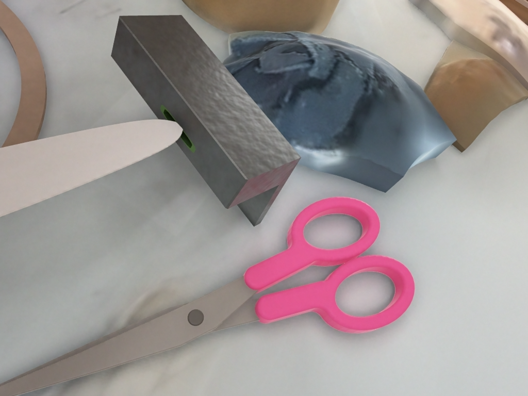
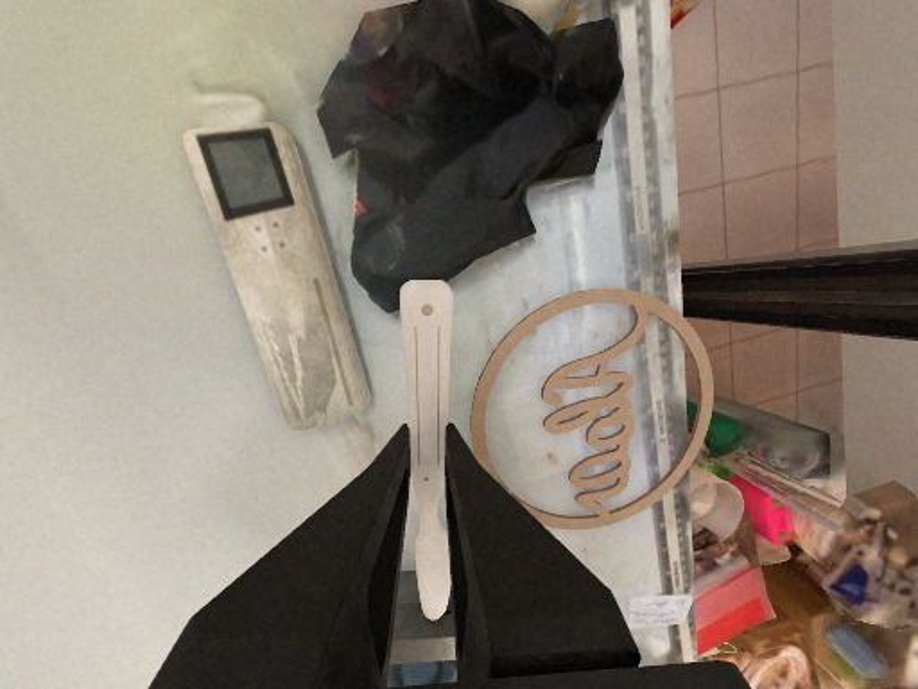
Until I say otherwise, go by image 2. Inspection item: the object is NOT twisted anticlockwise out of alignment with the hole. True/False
False

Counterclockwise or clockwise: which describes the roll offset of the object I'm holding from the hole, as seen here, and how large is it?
Counterclockwise, 6°.

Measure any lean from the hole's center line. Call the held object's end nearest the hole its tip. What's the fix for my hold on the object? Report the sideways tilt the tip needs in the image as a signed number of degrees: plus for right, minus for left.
-3°

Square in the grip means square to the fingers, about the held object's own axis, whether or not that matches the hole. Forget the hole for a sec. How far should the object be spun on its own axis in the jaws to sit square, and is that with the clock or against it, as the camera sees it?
7 degrees with the clock

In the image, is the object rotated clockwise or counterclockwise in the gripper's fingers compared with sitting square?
counterclockwise

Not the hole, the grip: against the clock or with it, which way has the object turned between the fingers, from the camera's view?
against

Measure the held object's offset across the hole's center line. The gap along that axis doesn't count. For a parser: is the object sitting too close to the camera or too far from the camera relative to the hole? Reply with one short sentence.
It is too close to the camera.

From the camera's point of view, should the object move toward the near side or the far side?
Toward the far side.

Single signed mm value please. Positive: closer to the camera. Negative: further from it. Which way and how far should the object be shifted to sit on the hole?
-4

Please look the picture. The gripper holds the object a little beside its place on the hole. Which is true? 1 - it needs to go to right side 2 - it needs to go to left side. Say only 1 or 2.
1
